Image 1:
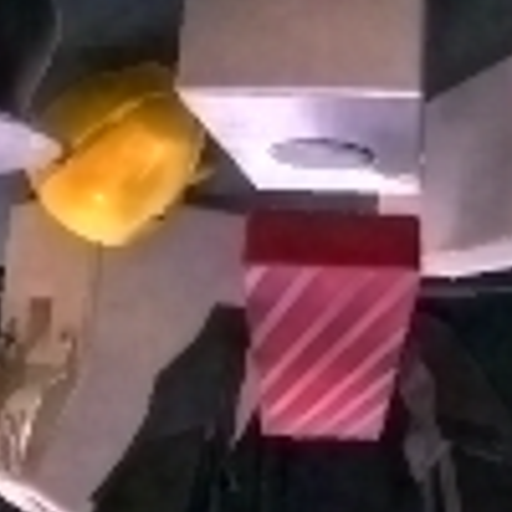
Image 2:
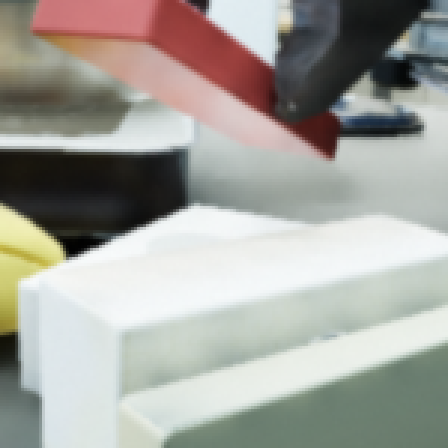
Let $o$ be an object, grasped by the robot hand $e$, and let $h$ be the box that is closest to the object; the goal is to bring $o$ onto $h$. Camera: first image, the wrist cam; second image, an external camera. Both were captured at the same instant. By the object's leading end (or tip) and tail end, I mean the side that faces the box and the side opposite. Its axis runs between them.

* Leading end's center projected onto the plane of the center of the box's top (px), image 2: [196, 250]
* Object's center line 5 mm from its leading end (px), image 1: [326, 348]
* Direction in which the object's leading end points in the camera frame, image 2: [-0.26, 0.97, 0.04]

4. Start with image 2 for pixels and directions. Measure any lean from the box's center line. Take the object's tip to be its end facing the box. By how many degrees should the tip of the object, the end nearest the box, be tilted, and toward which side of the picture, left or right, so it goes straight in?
12° to the right

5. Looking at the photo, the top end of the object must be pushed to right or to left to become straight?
left
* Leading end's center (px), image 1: [326, 322]
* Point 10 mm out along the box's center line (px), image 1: [319, 213]

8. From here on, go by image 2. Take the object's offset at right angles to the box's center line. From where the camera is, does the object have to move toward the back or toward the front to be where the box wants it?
back

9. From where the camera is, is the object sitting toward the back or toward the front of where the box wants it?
front
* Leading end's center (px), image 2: [203, 104]

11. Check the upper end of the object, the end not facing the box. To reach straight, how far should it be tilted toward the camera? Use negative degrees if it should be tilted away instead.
18°
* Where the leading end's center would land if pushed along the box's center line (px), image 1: [334, 162]
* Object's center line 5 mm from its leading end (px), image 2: [209, 79]
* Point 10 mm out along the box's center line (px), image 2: [196, 197]
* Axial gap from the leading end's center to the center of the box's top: 29 mm
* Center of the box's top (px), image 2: [194, 245]
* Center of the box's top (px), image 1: [322, 158]
